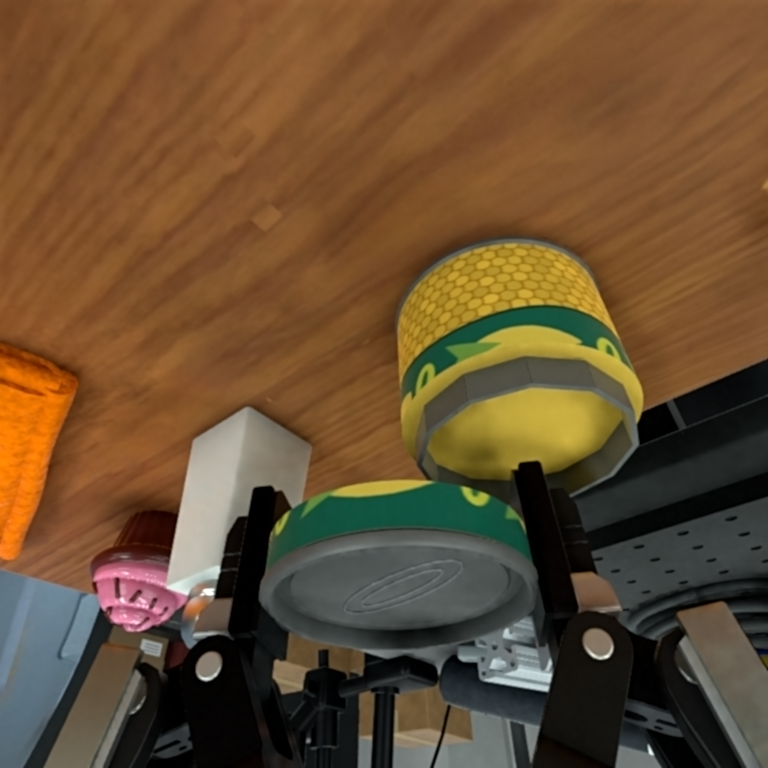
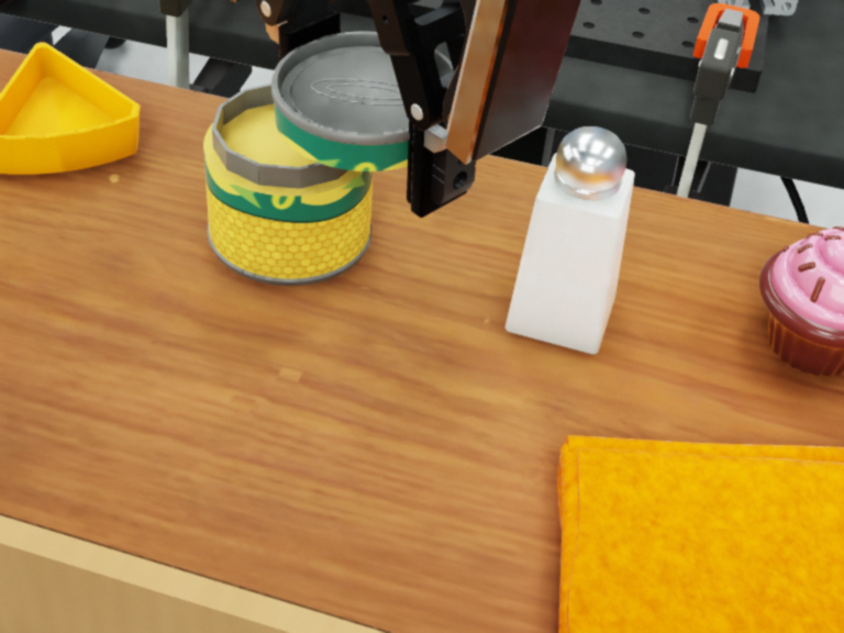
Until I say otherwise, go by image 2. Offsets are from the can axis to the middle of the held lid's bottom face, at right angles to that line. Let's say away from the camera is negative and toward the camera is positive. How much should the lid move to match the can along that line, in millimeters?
-22 mm
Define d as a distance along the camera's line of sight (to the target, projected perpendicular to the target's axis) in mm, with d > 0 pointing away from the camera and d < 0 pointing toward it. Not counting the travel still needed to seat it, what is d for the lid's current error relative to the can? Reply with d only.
-22
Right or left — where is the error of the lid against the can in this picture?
Right
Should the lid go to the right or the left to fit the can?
It should go to the left.
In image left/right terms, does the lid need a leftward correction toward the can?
Yes
